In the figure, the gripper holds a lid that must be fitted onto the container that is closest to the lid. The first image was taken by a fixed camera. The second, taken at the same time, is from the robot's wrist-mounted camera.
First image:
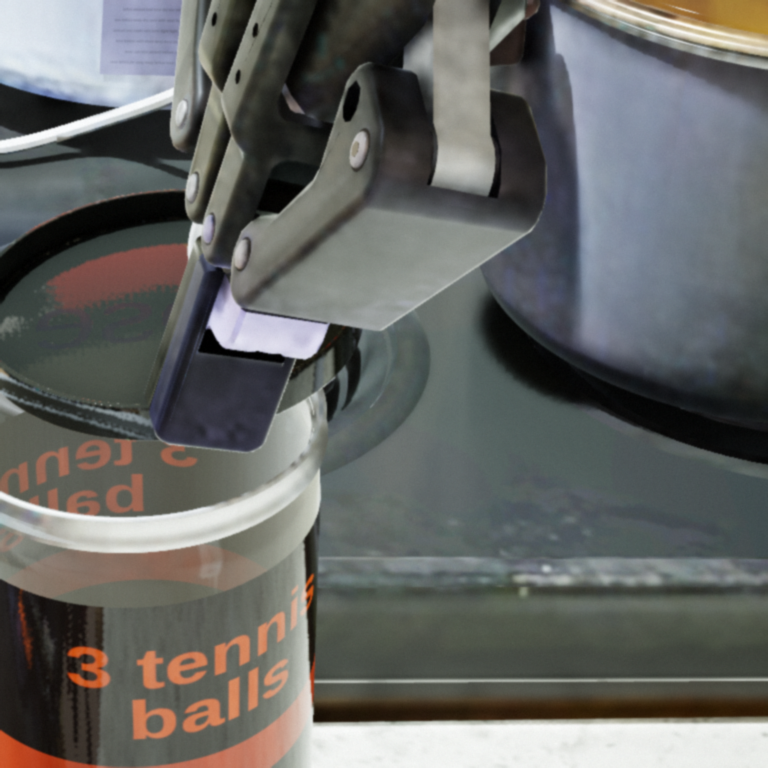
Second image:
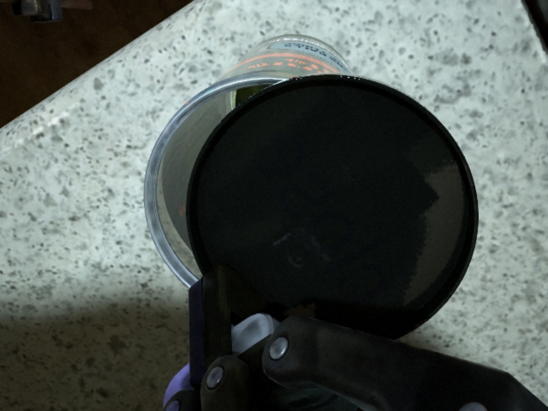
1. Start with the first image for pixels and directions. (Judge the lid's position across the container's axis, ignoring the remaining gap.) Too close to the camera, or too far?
Too far.
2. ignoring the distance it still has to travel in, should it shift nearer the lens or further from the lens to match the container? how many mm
nearer the lens, 14.9 mm
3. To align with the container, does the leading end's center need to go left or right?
Left
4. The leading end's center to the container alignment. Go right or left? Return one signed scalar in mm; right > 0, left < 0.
-8.0
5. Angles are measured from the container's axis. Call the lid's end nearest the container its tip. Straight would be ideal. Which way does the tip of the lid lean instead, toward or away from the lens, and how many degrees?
Away from the lens, 2.8°
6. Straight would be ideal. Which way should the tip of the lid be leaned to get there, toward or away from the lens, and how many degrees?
Toward the lens, 2.8°
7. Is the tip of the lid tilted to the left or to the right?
The tip is tilted to the right.
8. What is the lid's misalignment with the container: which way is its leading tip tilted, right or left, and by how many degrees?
Right, 4.1 degrees
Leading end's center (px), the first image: (171, 323)
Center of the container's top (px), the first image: (132, 404)
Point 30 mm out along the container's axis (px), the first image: (129, 271)
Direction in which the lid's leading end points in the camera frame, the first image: [0.02, 0.80, 0.60]
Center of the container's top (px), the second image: (270, 207)
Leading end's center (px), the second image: (329, 213)
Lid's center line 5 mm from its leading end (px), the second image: (327, 219)
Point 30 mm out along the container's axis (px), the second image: (261, 247)
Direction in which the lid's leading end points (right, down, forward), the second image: [0.14, -0.29, 0.95]
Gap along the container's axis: 9.1 mm
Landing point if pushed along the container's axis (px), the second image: (328, 203)
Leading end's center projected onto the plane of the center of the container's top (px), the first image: (172, 361)
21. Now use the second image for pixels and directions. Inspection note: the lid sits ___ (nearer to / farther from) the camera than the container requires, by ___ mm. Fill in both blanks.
Nearer to, 2.7 mm
